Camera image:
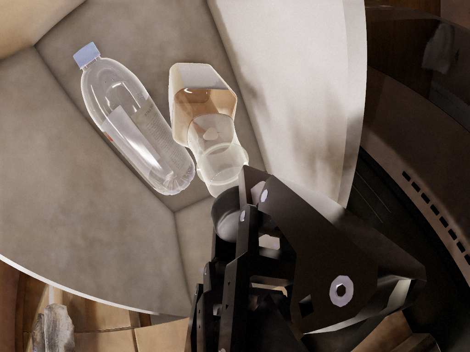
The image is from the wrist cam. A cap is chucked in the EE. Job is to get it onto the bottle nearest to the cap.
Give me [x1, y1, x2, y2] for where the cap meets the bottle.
[200, 150, 300, 250]
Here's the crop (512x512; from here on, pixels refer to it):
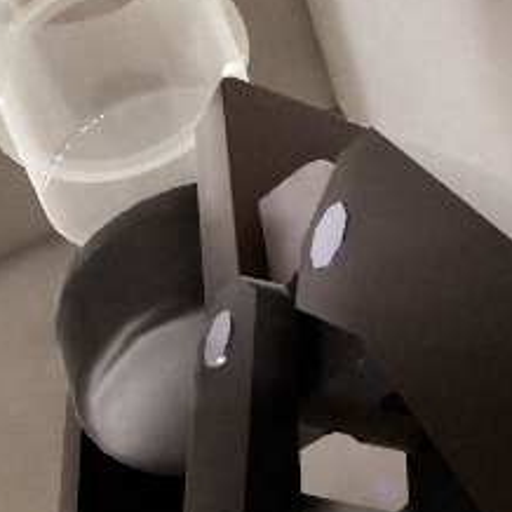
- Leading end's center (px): (208, 293)
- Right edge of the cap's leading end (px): (356, 241)
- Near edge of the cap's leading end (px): (167, 186)
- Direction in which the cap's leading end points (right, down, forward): [-0.20, -0.62, 0.76]
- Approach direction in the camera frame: [-0.29, -0.67, 0.68]
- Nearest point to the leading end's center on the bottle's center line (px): (191, 258)
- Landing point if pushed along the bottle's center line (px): (176, 213)
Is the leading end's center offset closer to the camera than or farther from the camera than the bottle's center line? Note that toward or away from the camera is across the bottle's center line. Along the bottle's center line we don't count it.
Farther
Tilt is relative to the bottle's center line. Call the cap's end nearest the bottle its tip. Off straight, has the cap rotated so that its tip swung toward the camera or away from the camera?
Away from the camera
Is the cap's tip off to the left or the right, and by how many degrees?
The right, 4°
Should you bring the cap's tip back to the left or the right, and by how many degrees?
The left, 4°
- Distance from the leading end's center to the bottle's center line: 0.82 cm
